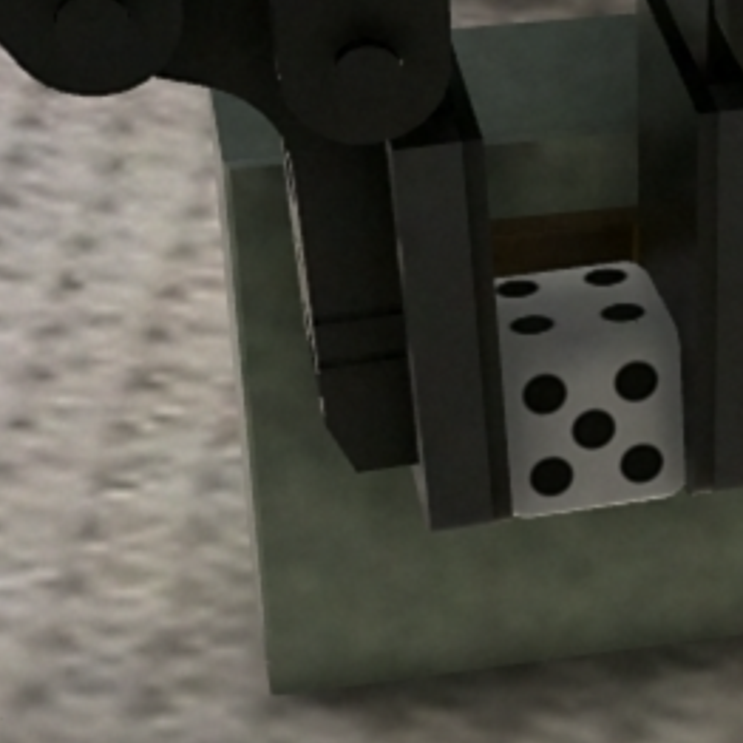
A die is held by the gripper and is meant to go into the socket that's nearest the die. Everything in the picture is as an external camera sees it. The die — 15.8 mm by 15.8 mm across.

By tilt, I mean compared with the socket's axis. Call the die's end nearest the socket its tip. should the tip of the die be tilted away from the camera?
no

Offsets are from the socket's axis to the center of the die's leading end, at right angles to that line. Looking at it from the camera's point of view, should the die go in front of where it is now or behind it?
behind

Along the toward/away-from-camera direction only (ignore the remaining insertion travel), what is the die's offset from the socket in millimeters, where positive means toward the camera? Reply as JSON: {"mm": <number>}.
{"mm": 4.3}

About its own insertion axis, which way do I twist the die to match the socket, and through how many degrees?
Clockwise, through 2 degrees.
